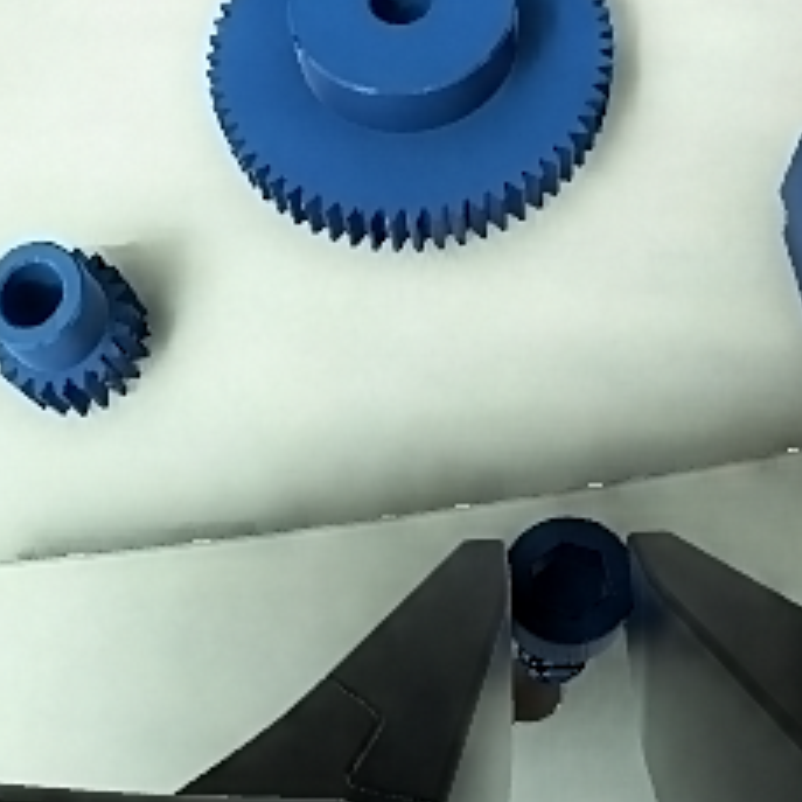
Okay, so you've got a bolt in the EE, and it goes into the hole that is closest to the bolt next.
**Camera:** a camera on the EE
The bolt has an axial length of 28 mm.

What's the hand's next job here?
Swing the bolt's tail end 8° down in the image, pivoting on its bottom. Move the bolt 2.9 mm left and 3.6 mm down in the image. Then guide it straight in.

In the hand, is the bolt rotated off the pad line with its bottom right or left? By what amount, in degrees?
0°
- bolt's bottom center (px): [553, 649]
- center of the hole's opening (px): [527, 684]
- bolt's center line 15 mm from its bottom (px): [561, 616]
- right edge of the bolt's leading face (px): [589, 649]
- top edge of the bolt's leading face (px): [553, 615]
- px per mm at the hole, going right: 8.5
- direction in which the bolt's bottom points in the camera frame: [0.01, 0.53, 0.85]
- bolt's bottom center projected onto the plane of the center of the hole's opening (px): [552, 654]
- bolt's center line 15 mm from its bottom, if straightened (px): [558, 636]
